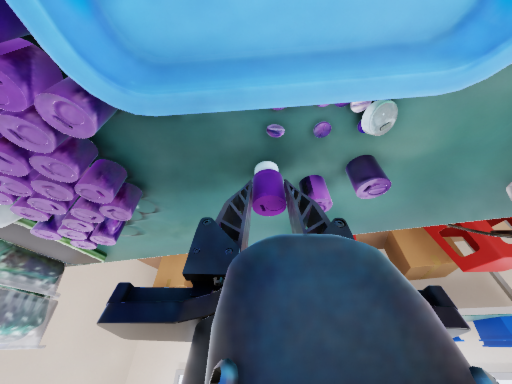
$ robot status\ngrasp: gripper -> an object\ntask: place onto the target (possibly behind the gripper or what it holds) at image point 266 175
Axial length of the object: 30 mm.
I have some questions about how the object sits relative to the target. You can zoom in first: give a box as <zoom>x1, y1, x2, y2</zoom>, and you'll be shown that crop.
<zoom>210, 160, 310, 260</zoom>
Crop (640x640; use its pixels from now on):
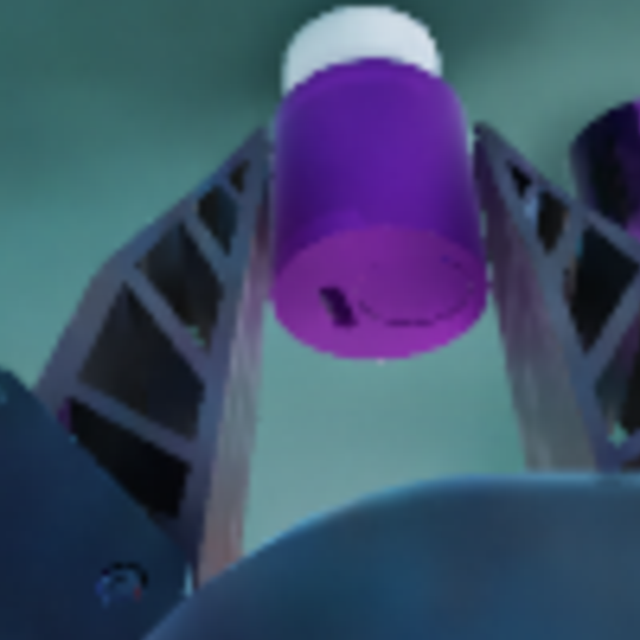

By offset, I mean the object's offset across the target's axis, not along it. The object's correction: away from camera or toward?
Away from the camera.

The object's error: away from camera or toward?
Toward the camera.

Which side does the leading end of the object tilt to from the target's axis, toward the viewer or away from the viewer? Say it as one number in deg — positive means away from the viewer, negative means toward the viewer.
2

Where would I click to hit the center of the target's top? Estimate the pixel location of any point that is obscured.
[363, 100]

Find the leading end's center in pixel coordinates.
[368, 129]

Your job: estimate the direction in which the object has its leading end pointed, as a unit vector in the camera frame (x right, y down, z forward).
[-0.01, -0.74, 0.67]

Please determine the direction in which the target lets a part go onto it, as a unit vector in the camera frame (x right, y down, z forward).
[-0.01, -0.77, 0.64]

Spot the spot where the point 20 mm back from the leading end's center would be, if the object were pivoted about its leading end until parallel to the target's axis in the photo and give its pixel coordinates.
[376, 241]

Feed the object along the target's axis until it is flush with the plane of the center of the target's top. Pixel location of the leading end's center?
[365, 87]
